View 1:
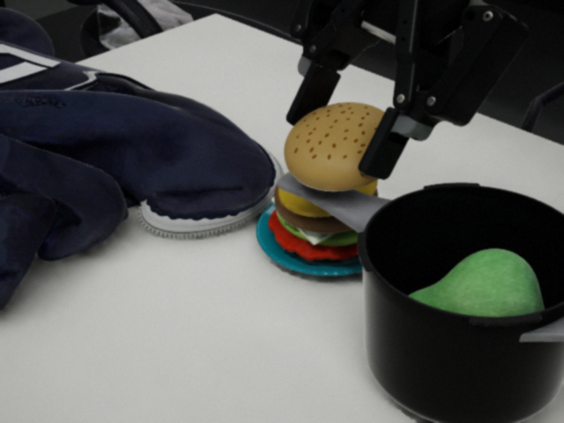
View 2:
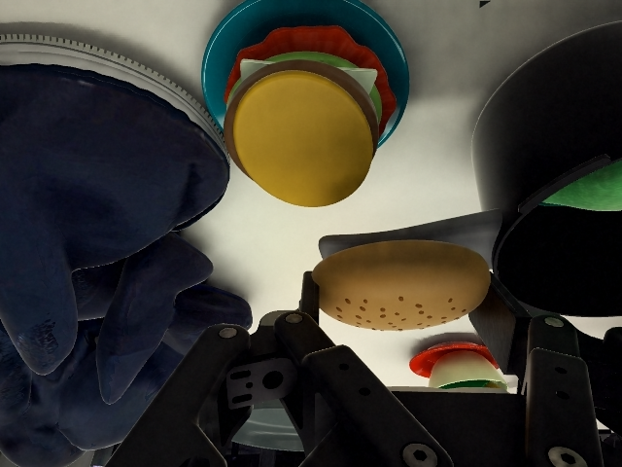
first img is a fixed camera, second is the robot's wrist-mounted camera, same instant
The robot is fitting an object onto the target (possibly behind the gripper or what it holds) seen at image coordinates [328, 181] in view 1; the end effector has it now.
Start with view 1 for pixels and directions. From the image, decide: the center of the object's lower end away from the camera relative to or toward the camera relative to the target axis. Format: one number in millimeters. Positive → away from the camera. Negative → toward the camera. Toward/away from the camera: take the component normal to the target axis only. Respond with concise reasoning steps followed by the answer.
View 1: leading end at [343, 152], target at [328, 181]
View 2: leading end at [395, 272], target at [302, 152]
Let g be the gap along the axis, d the offset away from view 1's camera, and s the offset to the right in view 1
s ≈ 9.0 mm
In view 1 it looks 16.8 mm out along the axis: 0.84 g + 0.55 d - 0.01 s = 16.8
In view 2 it looks 43.5 mm out along the axis: 0.66 g - 0.42 d - 0.63 s = 43.5
Solving: g = 47.7 mm, d = -42.1 mm
=> -42.1
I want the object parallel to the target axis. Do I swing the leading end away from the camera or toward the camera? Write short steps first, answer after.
Leading end at [343, 152]
20 mm back along its center line: [338, 125]
If it were straight, that would be at [344, 122]
The difference has a component of 2.8 px toward the camera
At about 0.86 px/mm, that's 2.8 / 0.86 = 3.3 mm
Its rear end leans asin(3.3 / 20) = 9° that way, so its leading end points away from the camera
=> Toward
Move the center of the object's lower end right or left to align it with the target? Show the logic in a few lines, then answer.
Leading end at [343, 152], target at [328, 181]
Gap along the axis ≈ 47.8 mm
Pushed straight on, it lands at [342, 219]
Its miss has a component of 14.1 px right
Scale that way ≈ 1.57 px/mm
Offset = 14.1 / 1.57 = 9.0 mm
=> Left
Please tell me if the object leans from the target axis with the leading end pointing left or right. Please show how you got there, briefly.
Leading end at [343, 152]
20 mm back along its center line: [338, 125]
If it were straight, that would be at [344, 122]
The difference has a component of 5.6 px left
At about 1.78 px/mm, that's 5.6 / 1.78 = 3.1 mm
Its rear end leans asin(3.1 / 20) = 9° that way, so its leading end points right
=> Right
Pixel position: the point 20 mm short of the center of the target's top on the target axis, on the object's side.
[328, 155]
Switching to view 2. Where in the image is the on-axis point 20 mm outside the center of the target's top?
[300, 185]
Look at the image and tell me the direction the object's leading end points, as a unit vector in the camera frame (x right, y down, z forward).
[0.01, -0.90, 0.43]
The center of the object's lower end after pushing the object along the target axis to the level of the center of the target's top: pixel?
[387, 186]
